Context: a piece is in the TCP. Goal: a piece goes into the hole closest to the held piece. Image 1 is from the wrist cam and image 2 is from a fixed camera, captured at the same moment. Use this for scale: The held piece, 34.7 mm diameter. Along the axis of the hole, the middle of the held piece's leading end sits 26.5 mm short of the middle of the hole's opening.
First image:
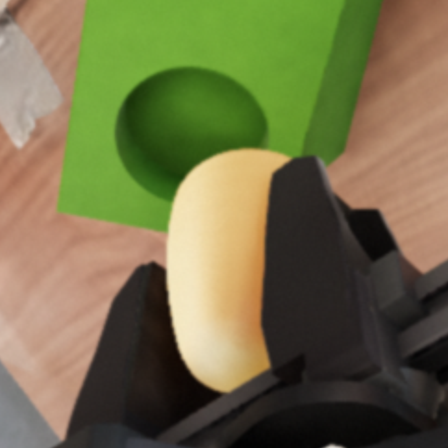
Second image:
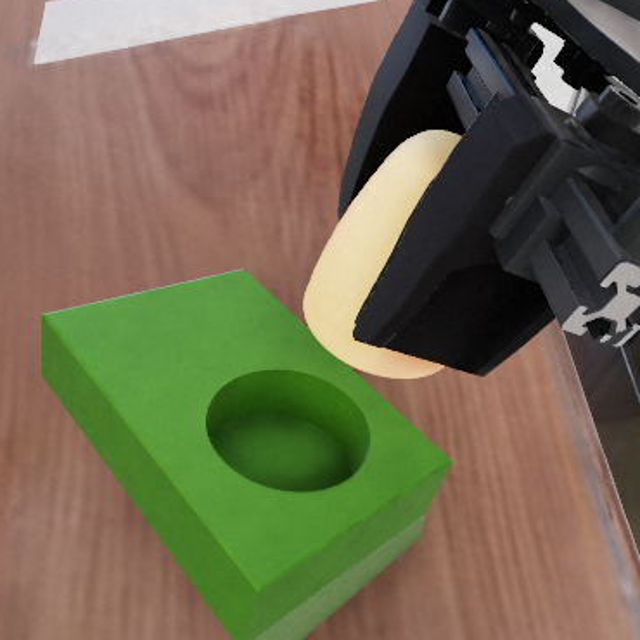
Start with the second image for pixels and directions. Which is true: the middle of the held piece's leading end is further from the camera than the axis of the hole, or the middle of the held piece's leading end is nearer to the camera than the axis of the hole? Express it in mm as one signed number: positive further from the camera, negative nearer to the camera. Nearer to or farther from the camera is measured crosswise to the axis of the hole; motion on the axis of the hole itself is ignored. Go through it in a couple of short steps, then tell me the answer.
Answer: The second image: leading end at (382, 319), hole at (291, 424)
The first image: leading end at (256, 218), hole at (192, 138)
Let g be the gap along the axis, d the offset away from the second image's camera, and s the offset to the right in the second image
s ≈ 11.6 mm
In the second image it looks 26.4 mm out along the axis: 0.71 g + 0.7 d - 0.04 s = 26.4
In the first image it looks 14.2 mm out along the axis: 0.43 g - 0.51 d + 0.74 s = 14.2
Solving: g = 26.6 mm, d = 11.4 mm
Final answer: 11.4
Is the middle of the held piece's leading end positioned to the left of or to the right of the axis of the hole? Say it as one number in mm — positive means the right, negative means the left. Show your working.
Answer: Leading end at (382, 319), hole at (291, 424)
Gap along the axis ≈ 26.5 mm
Pushed straight in, it lands at (350, 407)
Its miss has a component of 50.6 px to the right
Scale that way ≈ 4.37 px/mm
Offset = 50.6 / 4.37 = 11.6 mm
Final answer: 11.6
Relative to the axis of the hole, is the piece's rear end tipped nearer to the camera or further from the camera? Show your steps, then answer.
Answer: Leading end at (382, 319)
30 mm back along its center line: (426, 205)
If it were straight, that would be at (426, 196)
The difference has a component of 7.2 px nearer to the camera
At about 2.08 px/mm, that's 7.2 / 2.08 = 3.5 mm
Its rear end leans asin(3.5 / 30) = 7° that way, so its leading end points further from the camera
Final answer: Nearer
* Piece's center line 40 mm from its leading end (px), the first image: (231, 356)
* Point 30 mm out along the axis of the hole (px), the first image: (181, 202)
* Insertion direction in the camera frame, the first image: [-0.04, -0.43, 0.90]
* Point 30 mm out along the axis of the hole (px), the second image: (323, 318)
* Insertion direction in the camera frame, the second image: [-0.30, 0.79, 0.53]
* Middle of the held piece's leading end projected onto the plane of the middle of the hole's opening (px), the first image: (256, 161)
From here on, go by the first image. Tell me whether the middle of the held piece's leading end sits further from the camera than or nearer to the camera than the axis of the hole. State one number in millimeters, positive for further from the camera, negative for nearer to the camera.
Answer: 4.6
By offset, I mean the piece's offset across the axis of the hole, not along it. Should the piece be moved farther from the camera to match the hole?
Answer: No
